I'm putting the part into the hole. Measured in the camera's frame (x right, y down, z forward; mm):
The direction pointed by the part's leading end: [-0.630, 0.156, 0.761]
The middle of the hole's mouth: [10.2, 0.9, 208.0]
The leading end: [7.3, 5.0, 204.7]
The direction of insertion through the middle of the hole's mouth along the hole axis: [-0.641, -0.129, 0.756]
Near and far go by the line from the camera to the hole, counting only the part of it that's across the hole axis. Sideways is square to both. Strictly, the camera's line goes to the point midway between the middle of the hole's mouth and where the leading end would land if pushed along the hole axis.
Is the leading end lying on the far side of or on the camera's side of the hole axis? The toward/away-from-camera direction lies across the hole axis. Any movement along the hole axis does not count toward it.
Camera's side
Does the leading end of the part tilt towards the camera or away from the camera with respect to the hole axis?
Away
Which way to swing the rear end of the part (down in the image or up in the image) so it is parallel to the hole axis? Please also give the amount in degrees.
Down, 16 deg
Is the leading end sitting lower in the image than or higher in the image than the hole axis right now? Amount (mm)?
Lower, 5 mm
